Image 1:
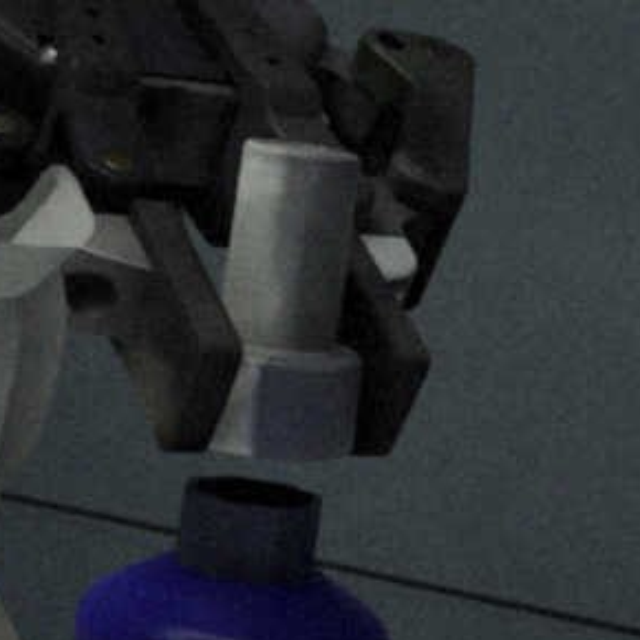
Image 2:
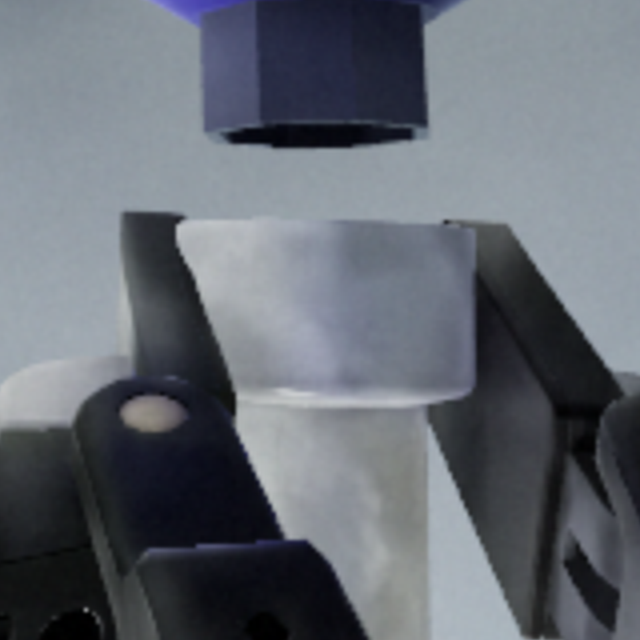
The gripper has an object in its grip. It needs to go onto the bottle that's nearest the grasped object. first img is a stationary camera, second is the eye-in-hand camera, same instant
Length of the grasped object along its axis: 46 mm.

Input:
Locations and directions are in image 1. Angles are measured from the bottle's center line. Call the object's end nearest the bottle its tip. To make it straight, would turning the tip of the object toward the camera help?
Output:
Yes

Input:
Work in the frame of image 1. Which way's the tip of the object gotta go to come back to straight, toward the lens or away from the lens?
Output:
Toward
